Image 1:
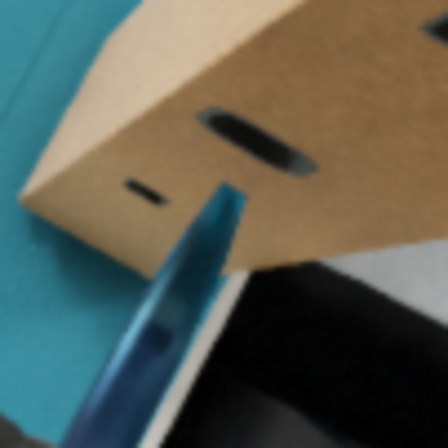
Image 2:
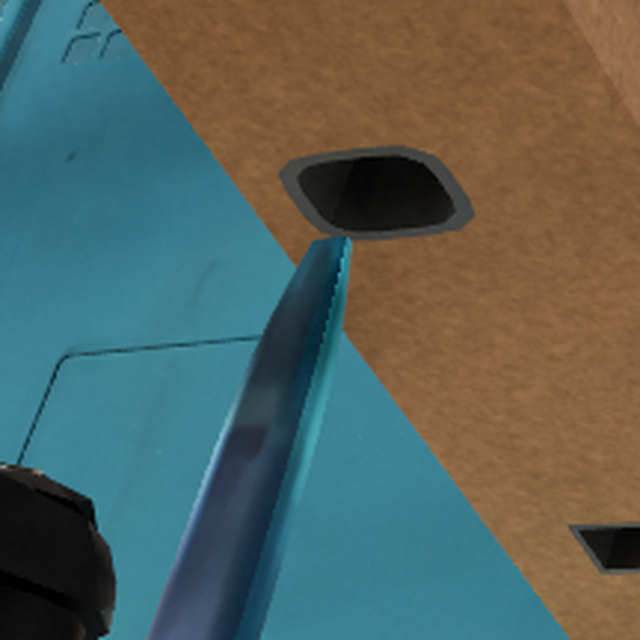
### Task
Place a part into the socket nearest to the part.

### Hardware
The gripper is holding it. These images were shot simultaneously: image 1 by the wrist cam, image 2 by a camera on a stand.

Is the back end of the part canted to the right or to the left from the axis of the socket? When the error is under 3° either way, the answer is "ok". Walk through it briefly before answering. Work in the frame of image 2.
Leading end at (332, 242)
30 mm back along its center line: (227, 563)
If it were straight, that would be at (220, 558)
The difference has a component of 8.5 px to the right
At about 13.6 px/mm, that's 8.5 / 13.6 = 0.6 mm
Its back end leans asin(0.6 / 30) = 1° that way, so its leading end points to the left
Answer: ok

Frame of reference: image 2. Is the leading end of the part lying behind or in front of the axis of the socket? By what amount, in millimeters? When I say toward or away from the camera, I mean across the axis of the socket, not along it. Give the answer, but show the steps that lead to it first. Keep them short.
Image 2: leading end at (332, 242), socket at (375, 194)
Image 1: leading end at (234, 189), socket at (256, 142)
Let g be the gap along the axis, d the offset away from image 2's camera, and s the offset to the right in image 2
s ≈ -2.0 mm
In image 2 it looks 4.7 mm out along the axis: 0.81 g + 0.59 d = 4.7
In image 1 it looks 0.3 mm across the axis (right is positive): -0.8 d + 0.6 s = 0.3
Solving: g = 7.2 mm, d = -1.9 mm
Answer: in front, 1.9 mm

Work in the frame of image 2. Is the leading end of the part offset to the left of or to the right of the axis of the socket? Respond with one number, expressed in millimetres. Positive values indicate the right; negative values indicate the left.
-2.0
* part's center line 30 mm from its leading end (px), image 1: (117, 410)
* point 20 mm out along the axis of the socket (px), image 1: (181, 283)
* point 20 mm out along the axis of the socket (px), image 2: (307, 392)
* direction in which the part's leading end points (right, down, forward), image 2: [0.28, -0.76, 0.58]
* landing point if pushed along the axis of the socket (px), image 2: (356, 172)
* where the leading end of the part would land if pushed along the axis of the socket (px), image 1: (262, 137)

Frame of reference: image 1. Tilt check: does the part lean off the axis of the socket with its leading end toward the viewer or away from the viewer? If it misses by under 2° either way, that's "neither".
neither

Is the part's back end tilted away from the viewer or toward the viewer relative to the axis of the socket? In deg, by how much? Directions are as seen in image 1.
away, 1°
